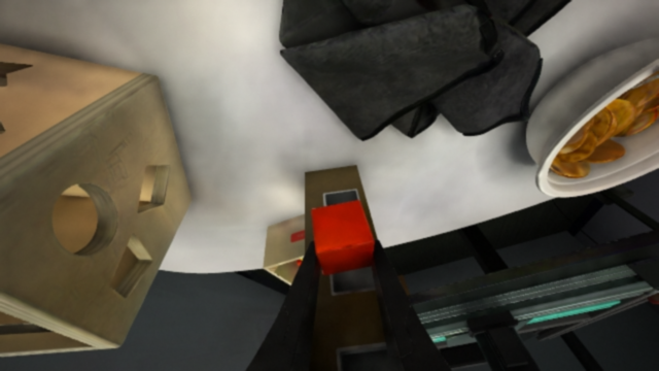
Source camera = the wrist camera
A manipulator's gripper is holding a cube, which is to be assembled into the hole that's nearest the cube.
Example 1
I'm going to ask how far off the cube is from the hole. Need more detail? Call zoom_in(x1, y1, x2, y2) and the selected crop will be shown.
zoom_in(280, 190, 390, 300)
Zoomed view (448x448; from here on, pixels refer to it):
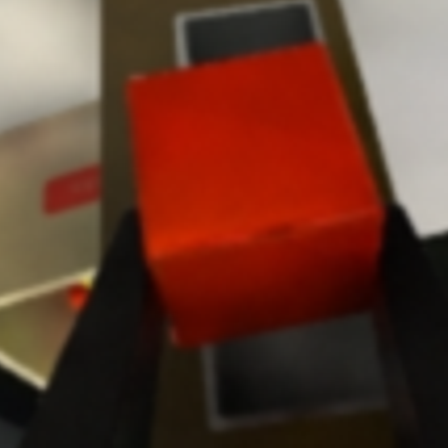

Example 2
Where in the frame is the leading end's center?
[257, 242]

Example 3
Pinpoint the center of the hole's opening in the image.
[295, 319]

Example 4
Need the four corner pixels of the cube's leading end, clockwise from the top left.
[153, 183], [326, 149], [377, 312], [175, 353]

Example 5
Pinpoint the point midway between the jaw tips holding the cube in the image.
[254, 217]

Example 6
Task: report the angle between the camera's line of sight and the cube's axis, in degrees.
28

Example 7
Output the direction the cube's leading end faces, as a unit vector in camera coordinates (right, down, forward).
[0.11, 0.70, 0.71]

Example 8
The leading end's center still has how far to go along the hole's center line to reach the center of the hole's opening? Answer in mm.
30.7 mm

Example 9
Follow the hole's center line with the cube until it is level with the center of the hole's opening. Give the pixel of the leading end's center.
[267, 323]

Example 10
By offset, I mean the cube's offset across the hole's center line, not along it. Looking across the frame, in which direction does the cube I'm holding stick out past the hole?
To the left.

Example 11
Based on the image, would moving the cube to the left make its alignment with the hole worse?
Yes

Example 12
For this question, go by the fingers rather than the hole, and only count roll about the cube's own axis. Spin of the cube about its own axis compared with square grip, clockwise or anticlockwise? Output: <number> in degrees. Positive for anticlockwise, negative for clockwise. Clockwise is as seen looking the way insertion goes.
11

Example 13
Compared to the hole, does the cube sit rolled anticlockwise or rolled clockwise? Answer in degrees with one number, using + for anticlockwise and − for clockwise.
4

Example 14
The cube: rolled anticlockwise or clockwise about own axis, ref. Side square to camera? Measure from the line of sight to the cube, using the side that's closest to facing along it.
anticlockwise
